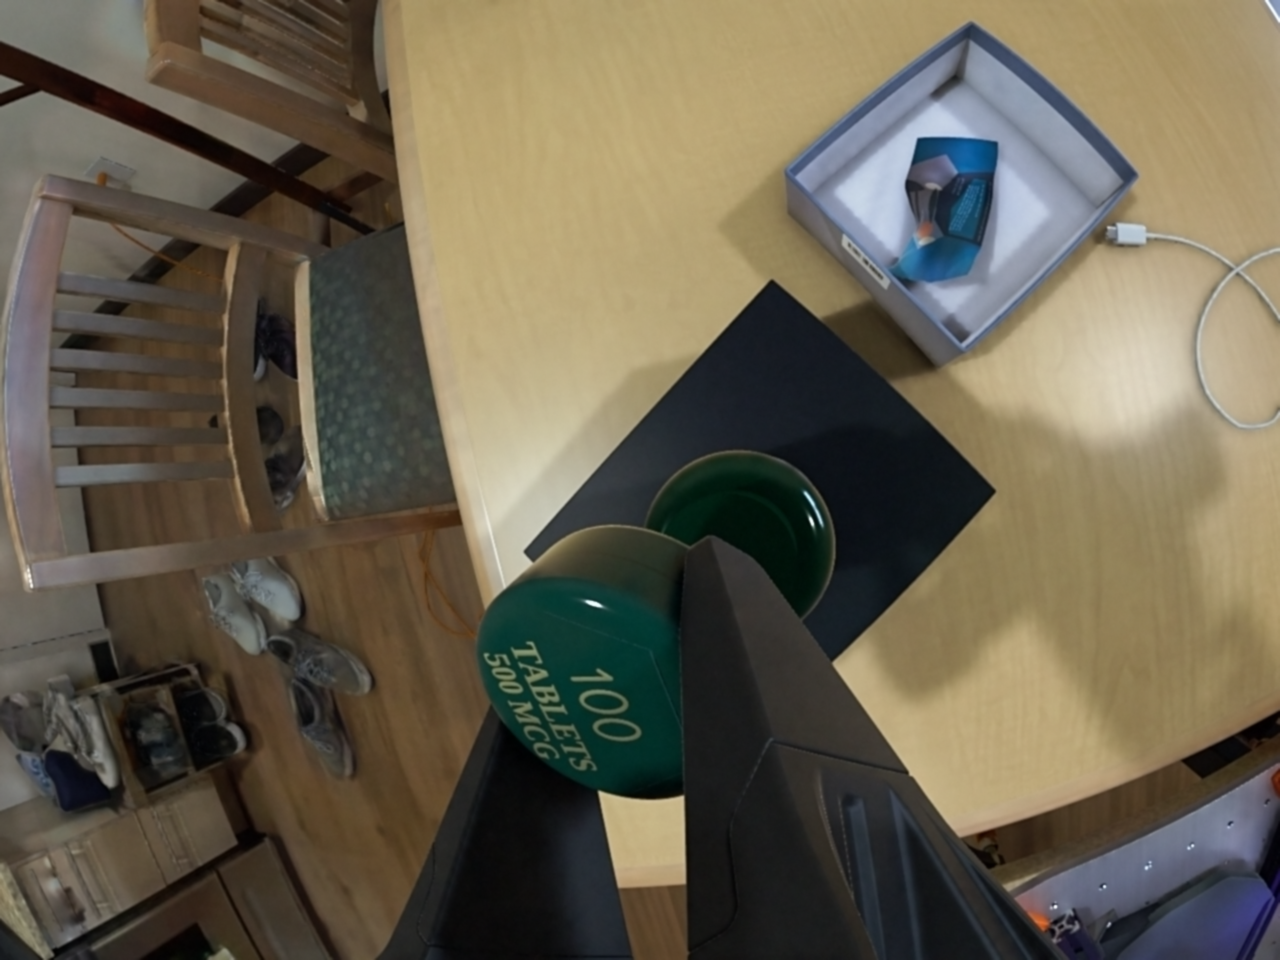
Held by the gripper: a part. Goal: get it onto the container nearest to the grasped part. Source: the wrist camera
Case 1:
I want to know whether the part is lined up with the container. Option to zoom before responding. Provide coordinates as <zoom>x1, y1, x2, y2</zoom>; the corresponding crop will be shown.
<zoom>390, 370, 850, 830</zoom>
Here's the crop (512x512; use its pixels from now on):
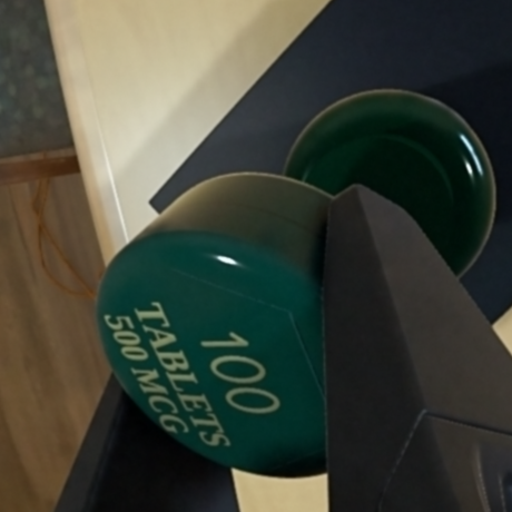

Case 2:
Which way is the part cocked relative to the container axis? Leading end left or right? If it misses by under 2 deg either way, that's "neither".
right

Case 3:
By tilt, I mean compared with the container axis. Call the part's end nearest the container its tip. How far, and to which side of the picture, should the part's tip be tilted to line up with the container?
9° to the left

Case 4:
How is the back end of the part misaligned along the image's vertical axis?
Tilted down

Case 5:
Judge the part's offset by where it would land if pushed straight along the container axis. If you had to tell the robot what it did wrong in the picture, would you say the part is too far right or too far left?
I'd say it's too far left.

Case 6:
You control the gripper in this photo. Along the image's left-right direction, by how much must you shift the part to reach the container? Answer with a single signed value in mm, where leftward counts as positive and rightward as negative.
-8 mm

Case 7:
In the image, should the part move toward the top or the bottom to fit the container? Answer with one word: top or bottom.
top

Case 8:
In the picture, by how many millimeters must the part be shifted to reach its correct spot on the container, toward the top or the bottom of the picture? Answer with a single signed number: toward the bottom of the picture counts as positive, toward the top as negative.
-5 mm
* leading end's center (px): (279, 296)
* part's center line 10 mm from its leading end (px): (250, 339)
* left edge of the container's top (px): (295, 214)
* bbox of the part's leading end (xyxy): [158, 170, 417, 399]
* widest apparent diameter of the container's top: 158 px
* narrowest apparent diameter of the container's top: 155 px
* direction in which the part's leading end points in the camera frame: [0.38, -0.38, 0.84]

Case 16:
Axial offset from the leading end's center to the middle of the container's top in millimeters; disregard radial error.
Hard to tell when looking along the axis: probably 30 to 45 mm. A side view would settle it.
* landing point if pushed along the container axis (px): (331, 241)
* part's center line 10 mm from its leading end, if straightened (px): (260, 316)
